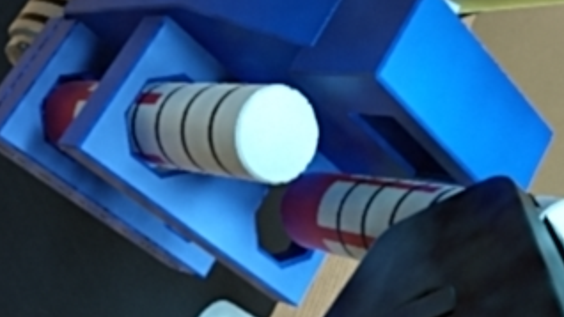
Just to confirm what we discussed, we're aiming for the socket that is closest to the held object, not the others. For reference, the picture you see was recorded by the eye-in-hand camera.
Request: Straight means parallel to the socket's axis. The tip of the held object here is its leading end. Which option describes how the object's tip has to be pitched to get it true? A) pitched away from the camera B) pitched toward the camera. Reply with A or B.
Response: B

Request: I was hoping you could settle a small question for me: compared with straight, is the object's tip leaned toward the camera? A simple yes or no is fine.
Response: No

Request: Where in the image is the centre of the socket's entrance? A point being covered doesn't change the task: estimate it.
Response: (290, 221)

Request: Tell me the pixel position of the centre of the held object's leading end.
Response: (304, 207)

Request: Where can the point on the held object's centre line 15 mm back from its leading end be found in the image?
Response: (369, 219)

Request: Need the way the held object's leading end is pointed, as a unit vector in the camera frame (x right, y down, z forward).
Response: [-0.53, -0.04, 0.84]

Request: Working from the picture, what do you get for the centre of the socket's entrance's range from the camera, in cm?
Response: 11.5 cm

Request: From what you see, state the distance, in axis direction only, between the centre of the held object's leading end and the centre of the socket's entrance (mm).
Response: 1.9 mm

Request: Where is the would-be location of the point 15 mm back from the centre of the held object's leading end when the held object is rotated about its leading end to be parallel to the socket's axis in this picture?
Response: (390, 222)

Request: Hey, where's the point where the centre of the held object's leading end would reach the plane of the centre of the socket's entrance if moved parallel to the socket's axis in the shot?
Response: (295, 205)
